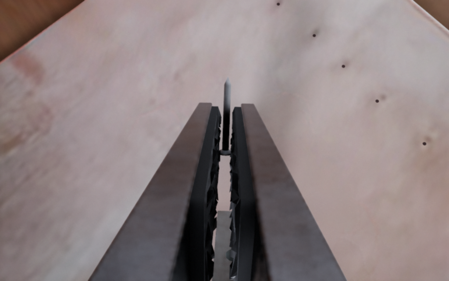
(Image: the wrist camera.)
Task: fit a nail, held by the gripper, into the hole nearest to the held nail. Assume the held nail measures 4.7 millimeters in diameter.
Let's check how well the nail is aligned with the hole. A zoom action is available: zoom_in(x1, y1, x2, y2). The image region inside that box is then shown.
zoom_in(70, 11, 340, 281)
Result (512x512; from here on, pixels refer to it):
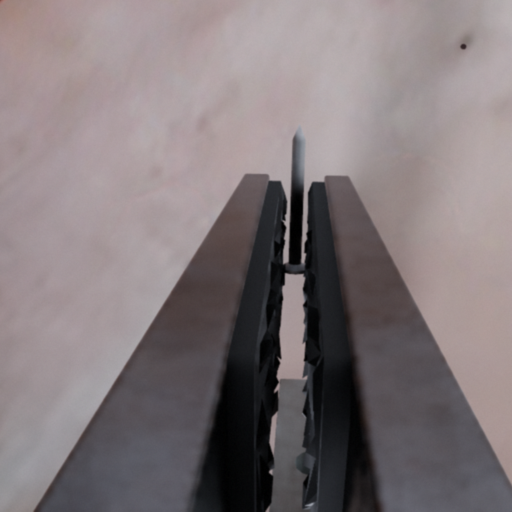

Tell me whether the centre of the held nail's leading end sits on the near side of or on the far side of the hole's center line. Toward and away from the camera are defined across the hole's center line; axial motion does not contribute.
Far side
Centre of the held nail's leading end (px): (294, 270)
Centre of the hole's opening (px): (314, 462)
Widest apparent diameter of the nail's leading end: 28 px
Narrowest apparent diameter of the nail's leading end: 8 px
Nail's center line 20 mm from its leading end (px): (298, 149)
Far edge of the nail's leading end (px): (294, 267)
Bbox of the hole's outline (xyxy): [294, 450, 334, 475]
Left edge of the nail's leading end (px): (280, 270)
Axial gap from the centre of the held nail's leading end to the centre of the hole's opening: 32.2 mm
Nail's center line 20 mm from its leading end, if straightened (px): (296, 149)
